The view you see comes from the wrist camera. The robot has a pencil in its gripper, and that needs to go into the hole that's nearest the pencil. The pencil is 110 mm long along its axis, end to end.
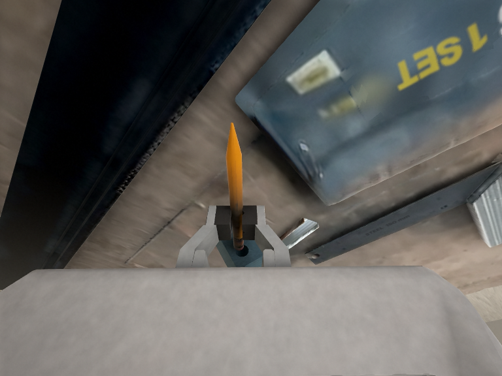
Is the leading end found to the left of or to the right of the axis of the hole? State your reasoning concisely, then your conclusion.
Leading end at (238, 247), hole at (241, 250)
Gap along the axis ≈ 0.5 mm
Pushed straight in, it lands at (238, 247)
Its miss has a component of 2.8 px left
Scale that way ≈ 1.21 px/mm
Offset = 2.8 / 1.21 = 2.3 mm
So: Left
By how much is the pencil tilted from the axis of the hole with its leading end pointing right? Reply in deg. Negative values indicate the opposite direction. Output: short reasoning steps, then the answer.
Leading end at (238, 247)
50 mm back along its center line: (236, 208)
If it were straight, that would be at (236, 204)
The difference has a component of 0.3 px right
At about 1.51 px/mm, that's 0.3 / 1.51 = 0.2 mm
Its rear end leans asin(0.2 / 50) = 0° that way
So: 0
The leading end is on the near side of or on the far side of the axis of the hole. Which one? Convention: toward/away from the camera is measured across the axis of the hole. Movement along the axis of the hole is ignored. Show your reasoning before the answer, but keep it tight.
Leading end at (238, 247), hole at (241, 250)
Gap along the axis ≈ 0.5 mm
Pushed straight in, it lands at (238, 247)
Its miss has a component of 3.4 px to the far side
Scale that way ≈ 1.07 px/mm
Offset = 3.4 / 1.07 = 3.2 mm
So: Far side
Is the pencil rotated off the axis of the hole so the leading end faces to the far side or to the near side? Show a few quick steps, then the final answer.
Leading end at (238, 247)
50 mm back along its center line: (236, 208)
If it were straight, that would be at (236, 204)
The difference has a component of 3.4 px to the near side
At about 1.09 px/mm, that's 3.4 / 1.09 = 3.1 mm
Its rear end leans asin(3.1 / 50) = 4° that way, so its leading end points to the far side
So: Far side
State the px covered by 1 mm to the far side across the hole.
1.1
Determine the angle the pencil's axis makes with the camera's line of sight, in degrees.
29°
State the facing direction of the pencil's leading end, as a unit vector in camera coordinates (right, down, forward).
[-0.01, 0.71, 0.70]
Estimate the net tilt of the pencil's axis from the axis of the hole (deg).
4°
